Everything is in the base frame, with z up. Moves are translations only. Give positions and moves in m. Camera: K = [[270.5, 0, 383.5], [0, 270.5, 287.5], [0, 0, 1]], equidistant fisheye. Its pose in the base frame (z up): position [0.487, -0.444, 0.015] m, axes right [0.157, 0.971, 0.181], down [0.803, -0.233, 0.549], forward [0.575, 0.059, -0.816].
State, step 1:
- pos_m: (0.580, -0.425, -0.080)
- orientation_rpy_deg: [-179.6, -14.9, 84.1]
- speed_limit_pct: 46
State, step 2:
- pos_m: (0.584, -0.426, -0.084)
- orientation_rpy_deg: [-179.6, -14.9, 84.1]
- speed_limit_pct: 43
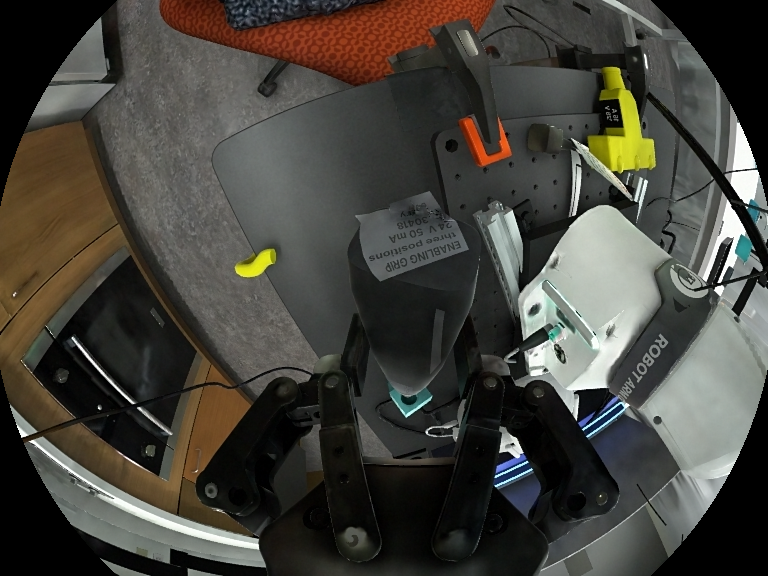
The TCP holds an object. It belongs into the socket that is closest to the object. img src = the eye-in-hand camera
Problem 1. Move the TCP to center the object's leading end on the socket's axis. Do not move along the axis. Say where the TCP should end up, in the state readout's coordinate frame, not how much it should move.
(0.585, -0.425, -0.081)

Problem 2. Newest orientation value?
[-179.6, -14.9, 84.1]

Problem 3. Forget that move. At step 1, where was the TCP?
(0.580, -0.425, -0.080)
